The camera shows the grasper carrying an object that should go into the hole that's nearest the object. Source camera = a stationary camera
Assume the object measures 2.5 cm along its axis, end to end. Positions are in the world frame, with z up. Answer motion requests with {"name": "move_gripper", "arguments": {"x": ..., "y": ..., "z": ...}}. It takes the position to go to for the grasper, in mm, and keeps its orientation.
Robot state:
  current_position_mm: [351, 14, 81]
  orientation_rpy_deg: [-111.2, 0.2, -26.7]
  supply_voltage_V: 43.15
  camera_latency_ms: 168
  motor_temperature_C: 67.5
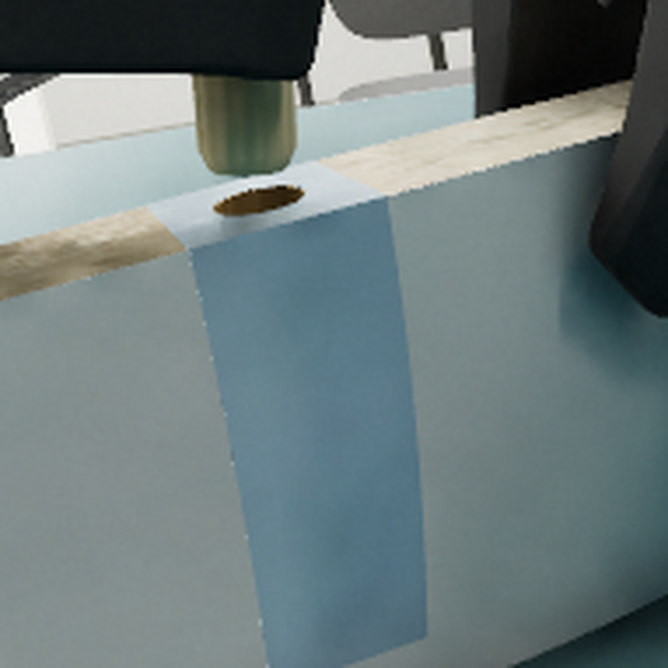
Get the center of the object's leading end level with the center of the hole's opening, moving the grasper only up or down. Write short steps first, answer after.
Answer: Now at [351, 14, 81]
Move by [0, 0, -4]
x: 351 + 0 = 351
y: 14 + 0 = 14
z: 81 - 4 = 77
Answer: {"name": "move_gripper", "arguments": {"x": 351, "y": 14, "z": 77}}
